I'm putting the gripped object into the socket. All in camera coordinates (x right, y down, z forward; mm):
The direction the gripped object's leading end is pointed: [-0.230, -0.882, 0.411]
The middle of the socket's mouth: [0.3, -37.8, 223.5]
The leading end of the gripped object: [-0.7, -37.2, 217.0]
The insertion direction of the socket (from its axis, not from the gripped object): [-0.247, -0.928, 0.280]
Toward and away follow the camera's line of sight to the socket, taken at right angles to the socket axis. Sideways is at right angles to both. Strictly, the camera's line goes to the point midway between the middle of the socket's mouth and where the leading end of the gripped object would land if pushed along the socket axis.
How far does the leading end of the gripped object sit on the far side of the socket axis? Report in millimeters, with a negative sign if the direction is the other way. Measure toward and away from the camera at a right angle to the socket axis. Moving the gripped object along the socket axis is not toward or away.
-6
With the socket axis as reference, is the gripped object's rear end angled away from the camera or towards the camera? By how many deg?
towards, 8°
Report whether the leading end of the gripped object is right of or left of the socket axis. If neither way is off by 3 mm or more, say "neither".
neither
